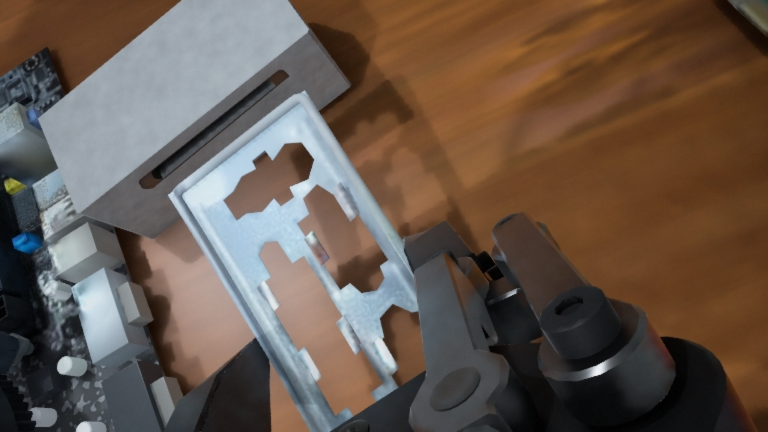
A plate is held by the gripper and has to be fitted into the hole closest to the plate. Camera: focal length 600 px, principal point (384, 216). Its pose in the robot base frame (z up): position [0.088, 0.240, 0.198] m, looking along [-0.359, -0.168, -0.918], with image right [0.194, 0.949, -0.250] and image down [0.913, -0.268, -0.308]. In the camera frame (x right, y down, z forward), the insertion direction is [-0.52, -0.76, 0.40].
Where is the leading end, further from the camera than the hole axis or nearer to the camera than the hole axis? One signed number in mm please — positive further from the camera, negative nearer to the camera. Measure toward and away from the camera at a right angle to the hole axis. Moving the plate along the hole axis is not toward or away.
-25.0
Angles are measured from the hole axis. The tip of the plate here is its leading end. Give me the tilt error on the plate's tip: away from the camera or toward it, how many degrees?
Toward the camera, 13°
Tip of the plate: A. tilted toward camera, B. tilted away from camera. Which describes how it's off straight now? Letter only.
A
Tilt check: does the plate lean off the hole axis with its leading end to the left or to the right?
left
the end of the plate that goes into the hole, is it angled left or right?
left
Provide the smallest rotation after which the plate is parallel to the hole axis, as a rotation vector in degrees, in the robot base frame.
[5, -13, 1]
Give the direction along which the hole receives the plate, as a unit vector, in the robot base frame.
[-0.94, -0.35, 0.00]
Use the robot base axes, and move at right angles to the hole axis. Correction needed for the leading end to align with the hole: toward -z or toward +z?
-z
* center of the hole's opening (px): (211, 130)
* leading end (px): (232, 140)
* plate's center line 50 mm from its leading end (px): (325, 286)
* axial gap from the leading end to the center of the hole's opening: 26.3 mm
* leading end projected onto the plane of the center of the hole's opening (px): (196, 78)
